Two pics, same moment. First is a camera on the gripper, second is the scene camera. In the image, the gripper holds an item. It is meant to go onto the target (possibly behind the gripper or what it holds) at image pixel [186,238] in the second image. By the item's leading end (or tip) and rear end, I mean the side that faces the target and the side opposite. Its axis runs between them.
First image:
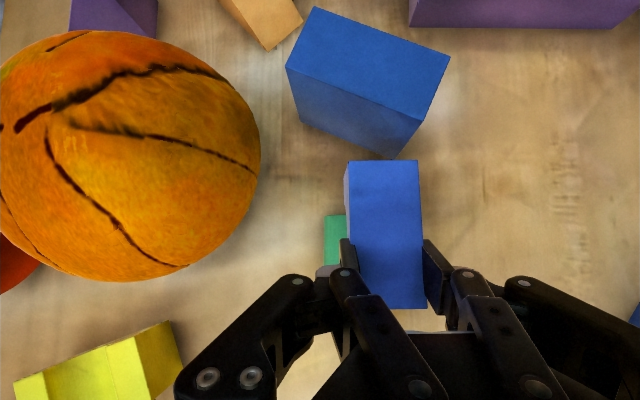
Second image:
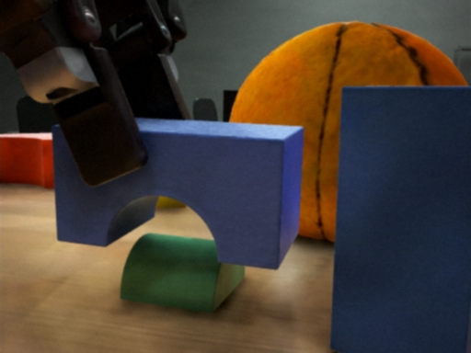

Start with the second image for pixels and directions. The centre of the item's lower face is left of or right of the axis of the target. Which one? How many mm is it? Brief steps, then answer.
Leading end at [182, 237], target at [186, 238]
Gap along the axis ≈ 4.6 mm
Pushed straight on, it lands at [182, 250]
Its miss has a component of 4.3 px left
Scale that way ≈ 2.79 px/mm
Offset = 4.3 / 2.79 = 1.5 mm
So: Left, 1.5 mm
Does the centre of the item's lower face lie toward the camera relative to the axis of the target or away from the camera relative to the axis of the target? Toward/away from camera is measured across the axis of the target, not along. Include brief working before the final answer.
Leading end at [182, 237], target at [186, 238]
Gap along the axis ≈ 4.6 mm
Pushed straight on, it lands at [182, 250]
Its miss has a component of 11.8 px toward the camera
Scale that way ≈ 0.79 px/mm
Offset = 11.8 / 0.79 = 14.9 mm
So: Toward
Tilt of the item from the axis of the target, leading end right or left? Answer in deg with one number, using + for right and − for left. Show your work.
Leading end at [182, 237]
30 mm back along its center line: [182, 151]
If it were straight, that would be at [182, 150]
The difference has a component of 0.5 px right
At about 3.01 px/mm, that's 0.5 / 3.01 = 0.2 mm
Its rear end leans asin(0.2 / 30) = 0° that way
So: 0
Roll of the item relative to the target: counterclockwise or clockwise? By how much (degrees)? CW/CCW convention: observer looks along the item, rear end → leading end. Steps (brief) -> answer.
Across its leading end, its midline runs from [87, 225] to [289, 250]
Matched to the target, that would run from [87, 225] to [289, 251]
So it's rolled about 1° counterclockwise
So: Counterclockwise, 1 degree
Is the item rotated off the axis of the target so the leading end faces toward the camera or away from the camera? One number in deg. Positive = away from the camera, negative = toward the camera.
+3
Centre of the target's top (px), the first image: [350, 242]
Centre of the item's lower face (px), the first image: [374, 235]
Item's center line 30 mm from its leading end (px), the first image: [383, 232]
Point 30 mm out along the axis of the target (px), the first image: [353, 242]
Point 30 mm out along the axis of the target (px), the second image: [186, 158]
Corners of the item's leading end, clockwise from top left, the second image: [56, 241], [112, 212], [298, 233], [277, 271]
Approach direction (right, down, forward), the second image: [-0.01, 0.99, 0.15]
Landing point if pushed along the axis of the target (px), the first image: [373, 235]
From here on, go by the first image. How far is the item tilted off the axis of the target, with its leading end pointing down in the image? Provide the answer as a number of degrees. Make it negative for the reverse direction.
+2
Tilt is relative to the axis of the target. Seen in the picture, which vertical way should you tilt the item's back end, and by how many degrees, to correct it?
Down, 2°
